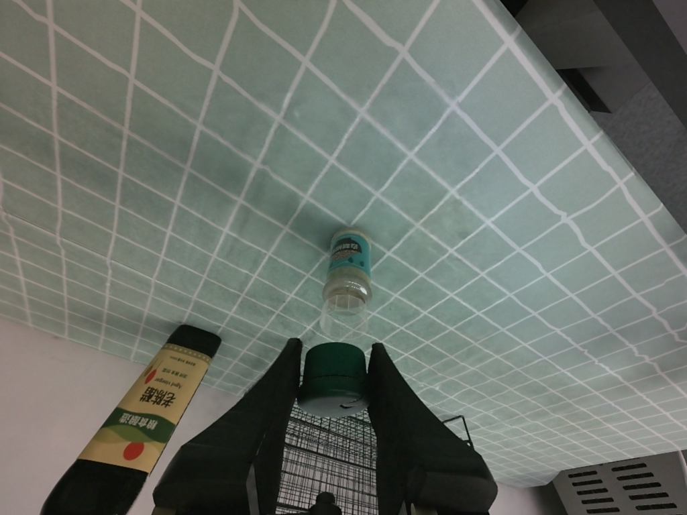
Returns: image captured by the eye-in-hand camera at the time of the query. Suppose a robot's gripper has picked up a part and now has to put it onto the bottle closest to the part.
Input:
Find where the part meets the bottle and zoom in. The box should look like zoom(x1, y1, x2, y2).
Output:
zoom(270, 260, 440, 430)
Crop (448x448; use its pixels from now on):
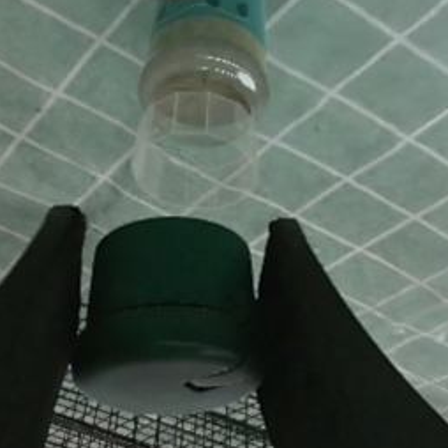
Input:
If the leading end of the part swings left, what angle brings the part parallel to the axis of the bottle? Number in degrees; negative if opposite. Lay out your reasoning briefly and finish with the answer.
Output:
Leading end at (172, 256)
20 mm back along its center line: (171, 360)
If it were straight, that would be at (162, 357)
The difference has a component of 8.8 px right
At about 5.34 px/mm, that's 8.8 / 5.34 = 1.6 mm
Its tail end leans asin(1.6 / 20) = 5° that way, so its leading end points left
Answer: -5
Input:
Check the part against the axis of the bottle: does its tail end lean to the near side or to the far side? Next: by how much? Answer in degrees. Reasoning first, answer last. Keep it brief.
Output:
If it were straight, the part would be seen about 60° from end-on
It's seen about 63° from end-on
Its tail end leans 63 - 60 = 3° to the far side, so its leading end points to the near side
Answer: 3° to the far side
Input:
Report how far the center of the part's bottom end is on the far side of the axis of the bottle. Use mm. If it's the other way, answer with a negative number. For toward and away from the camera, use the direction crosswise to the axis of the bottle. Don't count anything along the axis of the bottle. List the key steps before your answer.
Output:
Leading end at (172, 256), bottle at (195, 173)
Gap along the axis ≈ 23.8 mm
Pushed straight on, it lands at (182, 165)
Its miss has a component of 7.5 px to the near side
Scale that way ≈ 2.59 px/mm
Offset = 7.5 / 2.59 = 2.9 mm
Answer: -2.9
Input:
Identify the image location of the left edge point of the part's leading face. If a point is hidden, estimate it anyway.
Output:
(94, 255)
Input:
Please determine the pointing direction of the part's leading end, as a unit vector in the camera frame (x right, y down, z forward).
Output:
[-0.01, -0.65, 0.76]
